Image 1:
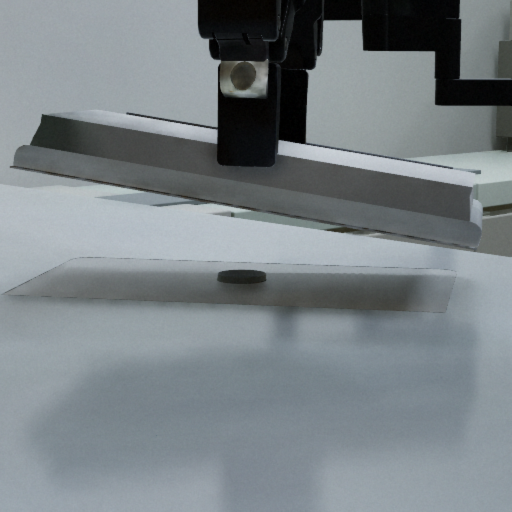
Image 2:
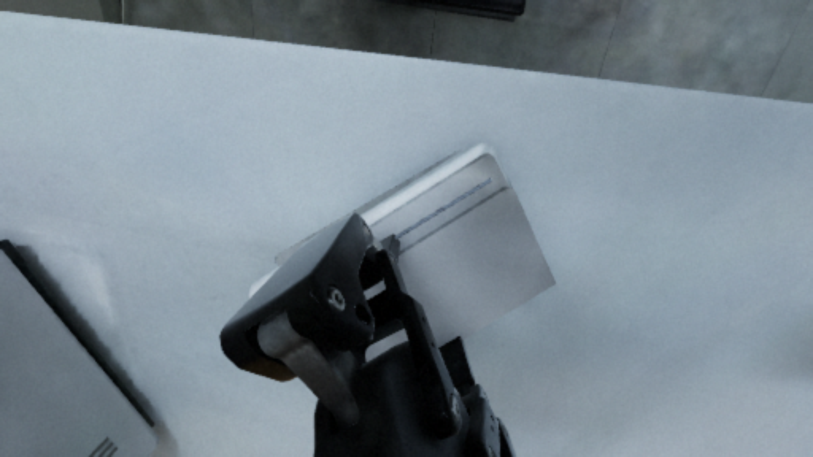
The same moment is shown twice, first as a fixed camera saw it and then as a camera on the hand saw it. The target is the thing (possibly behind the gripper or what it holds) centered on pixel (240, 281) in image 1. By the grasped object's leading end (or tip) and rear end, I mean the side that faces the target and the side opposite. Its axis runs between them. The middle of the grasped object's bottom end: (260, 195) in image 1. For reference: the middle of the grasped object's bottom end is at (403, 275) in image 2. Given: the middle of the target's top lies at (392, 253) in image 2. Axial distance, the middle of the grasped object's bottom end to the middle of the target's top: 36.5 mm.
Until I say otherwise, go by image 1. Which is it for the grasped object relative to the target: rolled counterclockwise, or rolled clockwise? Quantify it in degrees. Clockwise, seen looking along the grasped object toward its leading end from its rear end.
1 degree counterclockwise
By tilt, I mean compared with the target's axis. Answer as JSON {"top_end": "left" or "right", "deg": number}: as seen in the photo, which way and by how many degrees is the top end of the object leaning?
{"top_end": "right", "deg": 9}
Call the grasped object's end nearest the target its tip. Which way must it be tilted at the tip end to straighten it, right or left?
right
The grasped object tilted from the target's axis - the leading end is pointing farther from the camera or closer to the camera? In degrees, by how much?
0 degrees
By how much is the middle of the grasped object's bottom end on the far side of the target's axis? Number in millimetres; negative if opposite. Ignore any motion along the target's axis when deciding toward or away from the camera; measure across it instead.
-5.7
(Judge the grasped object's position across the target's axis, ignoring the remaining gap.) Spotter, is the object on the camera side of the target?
Yes
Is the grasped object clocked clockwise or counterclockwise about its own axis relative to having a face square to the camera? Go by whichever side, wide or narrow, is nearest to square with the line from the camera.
Clockwise
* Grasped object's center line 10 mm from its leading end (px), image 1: (264, 171)
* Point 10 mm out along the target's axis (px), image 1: (240, 257)
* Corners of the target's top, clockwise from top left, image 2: (271, 257), (465, 145), (515, 249), (336, 335)
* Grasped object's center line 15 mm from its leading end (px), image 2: (406, 285)
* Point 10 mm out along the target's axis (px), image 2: (391, 258)
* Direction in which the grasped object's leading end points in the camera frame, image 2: [-0.12, -0.25, 0.96]
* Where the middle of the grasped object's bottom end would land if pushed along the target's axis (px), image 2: (404, 252)
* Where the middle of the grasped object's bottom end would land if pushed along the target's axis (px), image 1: (260, 284)
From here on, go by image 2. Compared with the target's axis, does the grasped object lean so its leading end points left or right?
Left
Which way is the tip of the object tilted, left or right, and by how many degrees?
Left, 6 degrees
